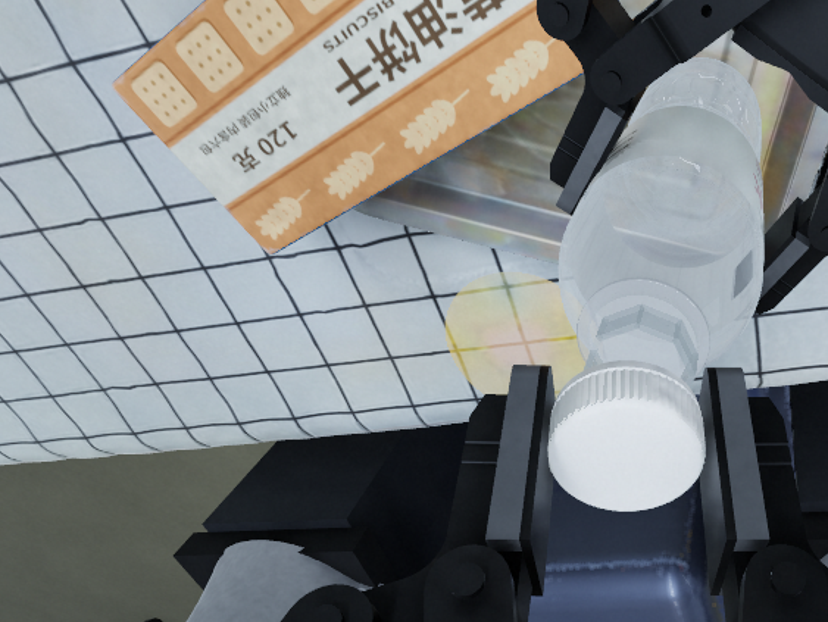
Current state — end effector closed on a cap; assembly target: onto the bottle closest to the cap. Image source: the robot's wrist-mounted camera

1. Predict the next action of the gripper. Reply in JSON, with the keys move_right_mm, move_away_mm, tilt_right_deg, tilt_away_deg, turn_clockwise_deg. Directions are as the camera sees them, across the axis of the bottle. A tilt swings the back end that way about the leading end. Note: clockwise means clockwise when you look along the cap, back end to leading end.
{"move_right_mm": 0.1, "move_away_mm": -0.7, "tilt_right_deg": -9, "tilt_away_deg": -2, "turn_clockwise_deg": 0}
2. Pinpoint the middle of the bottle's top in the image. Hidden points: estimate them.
(639, 372)
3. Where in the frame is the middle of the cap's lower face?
(626, 419)
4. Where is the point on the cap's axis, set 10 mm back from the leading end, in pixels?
(626, 454)
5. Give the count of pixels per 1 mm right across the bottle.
4.6
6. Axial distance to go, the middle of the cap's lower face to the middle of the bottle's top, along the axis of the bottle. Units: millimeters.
15.9 mm
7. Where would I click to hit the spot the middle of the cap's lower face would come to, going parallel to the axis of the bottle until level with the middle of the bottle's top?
(638, 374)
